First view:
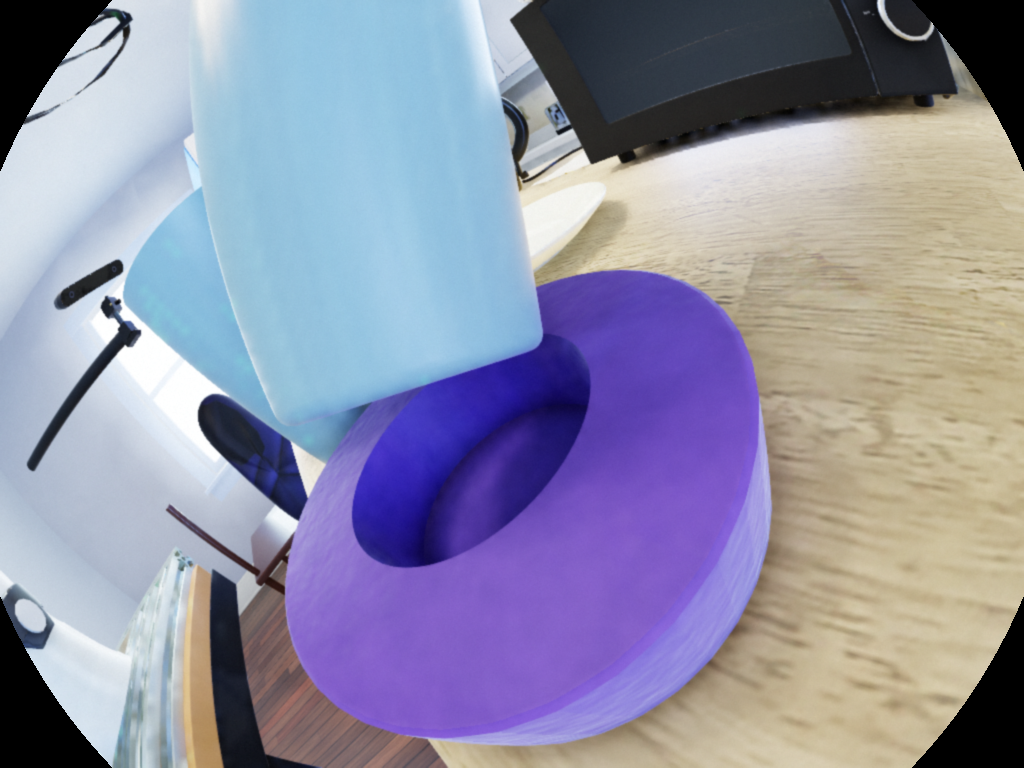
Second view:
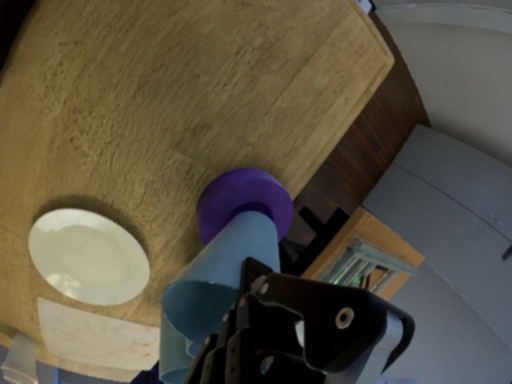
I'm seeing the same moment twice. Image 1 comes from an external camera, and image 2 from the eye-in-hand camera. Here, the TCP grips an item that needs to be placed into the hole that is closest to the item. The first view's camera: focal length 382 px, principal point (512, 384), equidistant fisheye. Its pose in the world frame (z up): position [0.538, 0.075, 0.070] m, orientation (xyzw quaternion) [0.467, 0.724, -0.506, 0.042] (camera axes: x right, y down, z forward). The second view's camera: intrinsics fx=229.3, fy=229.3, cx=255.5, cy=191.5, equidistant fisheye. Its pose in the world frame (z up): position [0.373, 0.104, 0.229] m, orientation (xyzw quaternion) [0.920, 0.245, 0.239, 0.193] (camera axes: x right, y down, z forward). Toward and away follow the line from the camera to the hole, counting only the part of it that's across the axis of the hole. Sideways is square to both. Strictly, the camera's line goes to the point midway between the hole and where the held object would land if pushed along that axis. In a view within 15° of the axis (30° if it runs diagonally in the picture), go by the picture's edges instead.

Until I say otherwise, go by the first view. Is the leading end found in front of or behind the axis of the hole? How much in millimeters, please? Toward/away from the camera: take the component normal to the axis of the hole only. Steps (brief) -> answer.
The first view: leading end at (413, 386), hole at (454, 432)
The second view: leading end at (253, 231), hole at (249, 224)
Let g be the gap along the axis, d the offset away from the first view's camera, and s the offset to the right in the first view
s ≈ 0.2 mm
In the first view it looks 11.7 mm out along the axis: 0.88 g + 0.48 d = 11.7
In the second view it looks 0.2 mm across the axis (right is positive): -0.95 d - 0.31 s = 0.2
Solving: g = 13.4 mm, d = -0.3 mm
Answer: In front, 0.3 mm

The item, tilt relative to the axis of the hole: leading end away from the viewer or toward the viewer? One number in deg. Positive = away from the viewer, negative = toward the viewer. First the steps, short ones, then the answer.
If it were straight, the item would be seen about 70° from end-on
It's seen about 89° from end-on
Its tail end leans 89 - 70 = 19° away from the viewer, so its leading end points toward the viewer
Answer: -19

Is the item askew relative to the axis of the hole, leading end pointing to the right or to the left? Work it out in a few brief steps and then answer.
Leading end at (413, 386)
50 mm back along its center line: (355, 163)
If it were straight, that would be at (243, 183)
The difference has a component of 110.9 px to the right
At about 5.19 px/mm, that's 110.9 / 5.19 = 21.4 mm
Its tail end leans asin(21.4 / 50) = 25° that way, so its leading end points to the left
Answer: Left

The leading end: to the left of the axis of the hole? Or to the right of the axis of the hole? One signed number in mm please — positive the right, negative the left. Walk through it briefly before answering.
Leading end at (413, 386), hole at (454, 432)
Gap along the axis ≈ 13.5 mm
Pushed straight in, it lands at (455, 431)
Its miss has a component of 0.8 px to the right
Scale that way ≈ 4.79 px/mm
Offset = 0.8 / 4.79 = 0.2 mm
Answer: +0.2
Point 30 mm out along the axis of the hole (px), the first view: (355, 323)
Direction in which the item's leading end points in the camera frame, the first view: [0.29, 0.95, 0.08]
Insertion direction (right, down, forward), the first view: [0.53, 0.69, 0.48]
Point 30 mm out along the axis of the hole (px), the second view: (258, 241)
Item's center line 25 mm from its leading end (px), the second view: (248, 244)
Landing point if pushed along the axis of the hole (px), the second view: (249, 224)

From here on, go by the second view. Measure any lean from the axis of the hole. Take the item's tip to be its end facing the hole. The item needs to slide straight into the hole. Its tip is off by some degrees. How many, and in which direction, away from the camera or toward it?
20 degrees, away from the camera.

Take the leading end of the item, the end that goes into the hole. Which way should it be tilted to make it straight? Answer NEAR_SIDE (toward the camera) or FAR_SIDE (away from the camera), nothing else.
NEAR_SIDE
